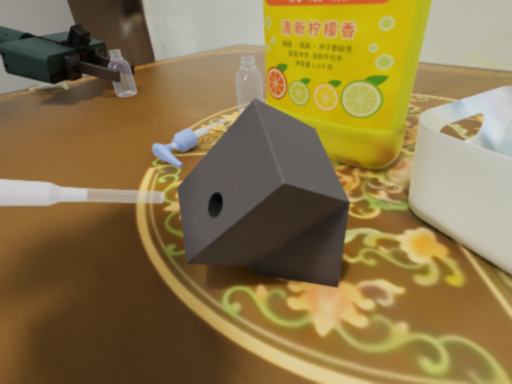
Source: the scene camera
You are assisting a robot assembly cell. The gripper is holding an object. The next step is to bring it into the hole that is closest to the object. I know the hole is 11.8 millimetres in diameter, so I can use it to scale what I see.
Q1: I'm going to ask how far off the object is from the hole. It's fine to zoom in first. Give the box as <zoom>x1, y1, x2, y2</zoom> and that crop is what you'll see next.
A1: <zoom>40, 120, 250, 330</zoom>
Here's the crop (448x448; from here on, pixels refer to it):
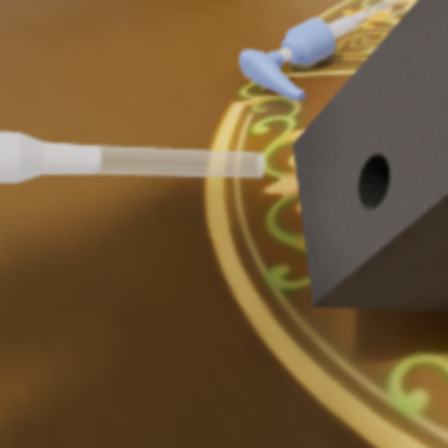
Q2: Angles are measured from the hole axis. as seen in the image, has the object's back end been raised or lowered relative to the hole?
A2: it's been lowered.
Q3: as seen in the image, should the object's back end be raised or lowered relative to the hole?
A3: it should be raised.
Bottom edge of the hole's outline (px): (368,207)
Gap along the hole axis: 27.7 mm
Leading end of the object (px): (260,165)
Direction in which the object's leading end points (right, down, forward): [0.80, 0.04, 0.60]
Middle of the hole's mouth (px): (373,181)
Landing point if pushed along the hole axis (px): (381,187)
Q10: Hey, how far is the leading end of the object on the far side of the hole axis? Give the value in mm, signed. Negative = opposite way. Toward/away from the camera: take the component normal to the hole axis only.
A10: -3.3
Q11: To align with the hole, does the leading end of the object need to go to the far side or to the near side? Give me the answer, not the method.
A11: Far side
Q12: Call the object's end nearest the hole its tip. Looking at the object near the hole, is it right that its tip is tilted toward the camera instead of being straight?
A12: Yes
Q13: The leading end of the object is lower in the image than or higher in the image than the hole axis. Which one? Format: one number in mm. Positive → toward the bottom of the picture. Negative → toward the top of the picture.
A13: 1.0
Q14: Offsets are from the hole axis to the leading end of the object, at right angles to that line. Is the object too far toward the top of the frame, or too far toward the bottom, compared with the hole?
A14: Too far toward the bottom
